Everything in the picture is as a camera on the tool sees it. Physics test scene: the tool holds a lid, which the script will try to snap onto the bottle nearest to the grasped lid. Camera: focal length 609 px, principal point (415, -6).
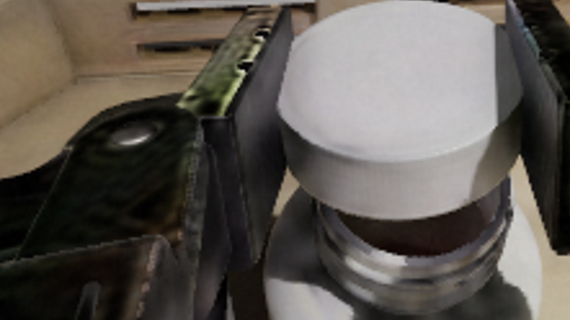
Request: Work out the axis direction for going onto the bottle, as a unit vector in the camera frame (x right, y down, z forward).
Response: [-0.08, 0.80, 0.60]

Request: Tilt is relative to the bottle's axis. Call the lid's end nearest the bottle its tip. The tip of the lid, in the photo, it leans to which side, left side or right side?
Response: right

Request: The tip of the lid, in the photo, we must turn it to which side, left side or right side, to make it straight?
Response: left

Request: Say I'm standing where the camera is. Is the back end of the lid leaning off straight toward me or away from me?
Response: Away

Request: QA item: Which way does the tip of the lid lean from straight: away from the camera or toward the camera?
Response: The tip leans 5° toward the camera.

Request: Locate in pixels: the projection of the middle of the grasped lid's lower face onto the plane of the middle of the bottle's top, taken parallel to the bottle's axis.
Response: (398, 171)

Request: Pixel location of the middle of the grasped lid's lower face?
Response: (403, 121)

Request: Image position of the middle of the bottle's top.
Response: (414, 173)

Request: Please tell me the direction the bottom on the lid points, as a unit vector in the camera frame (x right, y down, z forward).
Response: [0.04, 0.86, 0.52]

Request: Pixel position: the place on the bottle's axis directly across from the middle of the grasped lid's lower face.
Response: (420, 123)

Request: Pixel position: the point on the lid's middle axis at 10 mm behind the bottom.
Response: (399, 73)
